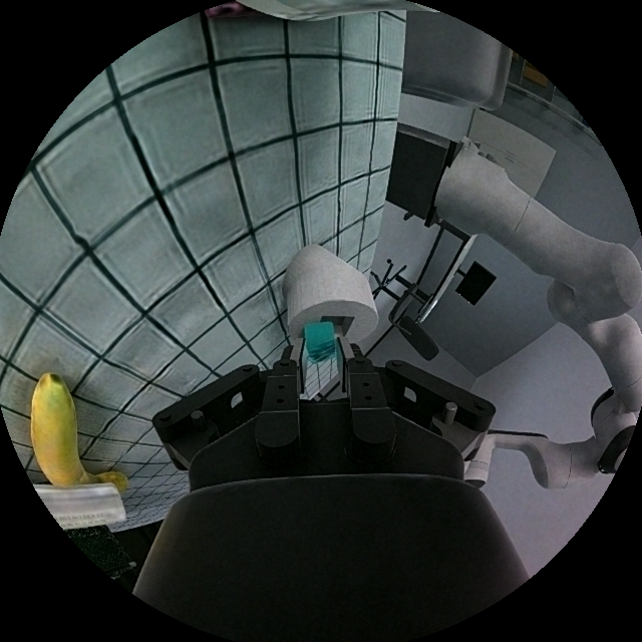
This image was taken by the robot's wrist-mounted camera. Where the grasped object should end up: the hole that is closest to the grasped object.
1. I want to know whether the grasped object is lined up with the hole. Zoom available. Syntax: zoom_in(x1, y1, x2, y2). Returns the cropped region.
zoom_in(280, 280, 390, 390)
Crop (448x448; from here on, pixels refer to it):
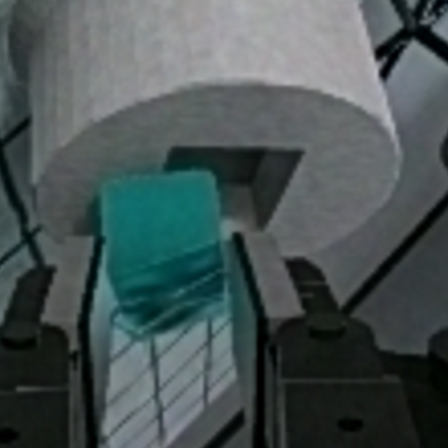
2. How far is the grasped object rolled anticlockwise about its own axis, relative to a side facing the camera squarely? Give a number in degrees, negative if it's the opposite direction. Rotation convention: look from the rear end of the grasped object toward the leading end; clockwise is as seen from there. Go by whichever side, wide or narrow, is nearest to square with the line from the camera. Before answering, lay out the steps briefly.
Across its leading end, its midline runs from [112, 220] to [217, 208]
Square to the camera, that would run from [112, 219] to [217, 210]
So it's rolled about 4° anticlockwise
Final answer: 4
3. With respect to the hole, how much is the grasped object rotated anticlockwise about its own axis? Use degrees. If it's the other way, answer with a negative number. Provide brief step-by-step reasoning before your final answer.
Across its leading end, its midline runs from [112, 220] to [217, 208]
Matched to the hole, that would run from [112, 213] to [216, 216]
So it's rolled about 16° anticlockwise
Final answer: 16
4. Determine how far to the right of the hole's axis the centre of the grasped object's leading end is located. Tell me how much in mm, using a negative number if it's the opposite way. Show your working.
Leading end at [164, 214], hole at [219, 197]
Gap along the axis ≈ 0.4 mm
Pushed straight in, it lands at [164, 212]
Its miss has a component of 56.1 px to the left
Scale that way ≈ 5.44 px/mm
Offset = 56.1 / 5.44 = 10.3 mm
Final answer: -10.3
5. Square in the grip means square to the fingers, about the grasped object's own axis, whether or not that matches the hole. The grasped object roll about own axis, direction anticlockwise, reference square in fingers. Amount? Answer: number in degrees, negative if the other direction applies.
5
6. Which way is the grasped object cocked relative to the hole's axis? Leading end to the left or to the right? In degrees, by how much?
Right, 1°
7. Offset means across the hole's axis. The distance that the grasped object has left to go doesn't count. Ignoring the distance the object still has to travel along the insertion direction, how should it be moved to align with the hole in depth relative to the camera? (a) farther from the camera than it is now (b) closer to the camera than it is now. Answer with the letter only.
b
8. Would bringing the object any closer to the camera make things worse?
No
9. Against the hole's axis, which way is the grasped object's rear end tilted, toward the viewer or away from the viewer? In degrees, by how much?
Toward, 1°
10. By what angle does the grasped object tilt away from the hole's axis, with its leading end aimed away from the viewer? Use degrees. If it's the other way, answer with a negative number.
1
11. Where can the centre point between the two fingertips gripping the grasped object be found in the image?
[170, 304]
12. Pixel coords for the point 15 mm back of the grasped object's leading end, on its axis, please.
[171, 286]
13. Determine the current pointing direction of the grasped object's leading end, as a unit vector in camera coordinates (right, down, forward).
[-0.08, -0.82, 0.56]
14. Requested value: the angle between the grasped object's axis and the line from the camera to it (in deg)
59°
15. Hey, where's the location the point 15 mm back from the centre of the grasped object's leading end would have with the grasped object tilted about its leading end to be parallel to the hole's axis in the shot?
[172, 287]
